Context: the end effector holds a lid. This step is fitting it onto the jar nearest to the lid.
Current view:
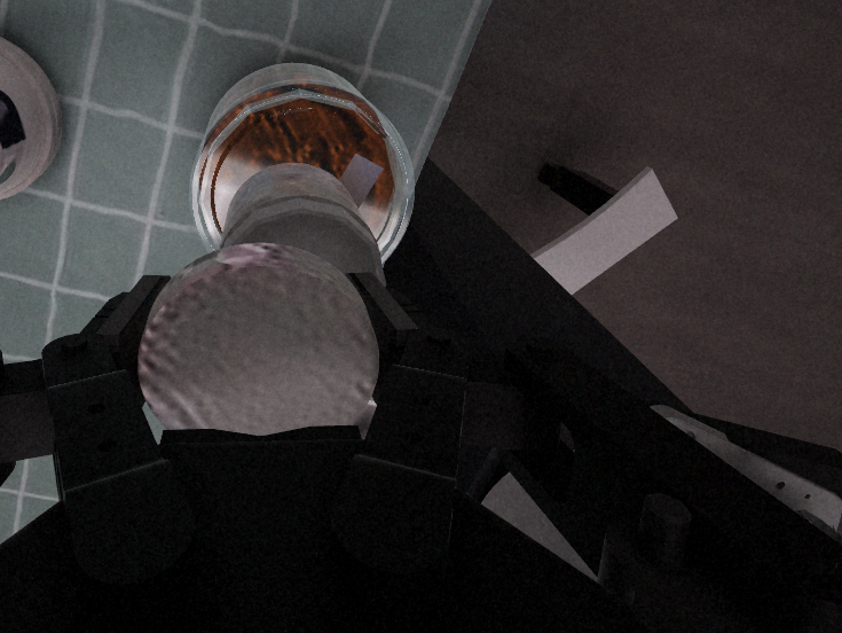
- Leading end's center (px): [259, 343]
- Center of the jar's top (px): [301, 287]
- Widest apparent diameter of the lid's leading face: 225 px
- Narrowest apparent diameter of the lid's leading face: 187 px
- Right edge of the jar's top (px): [386, 280]
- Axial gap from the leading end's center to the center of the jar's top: 25.1 mm
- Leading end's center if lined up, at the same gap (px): [309, 339]
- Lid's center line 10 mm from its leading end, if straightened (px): [259, 369]
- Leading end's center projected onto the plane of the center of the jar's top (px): [258, 290]
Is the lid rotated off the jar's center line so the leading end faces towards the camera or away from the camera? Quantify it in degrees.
0.9° towards
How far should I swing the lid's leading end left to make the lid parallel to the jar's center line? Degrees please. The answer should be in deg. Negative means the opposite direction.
-0.1
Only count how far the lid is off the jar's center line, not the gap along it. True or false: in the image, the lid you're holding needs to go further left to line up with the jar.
False
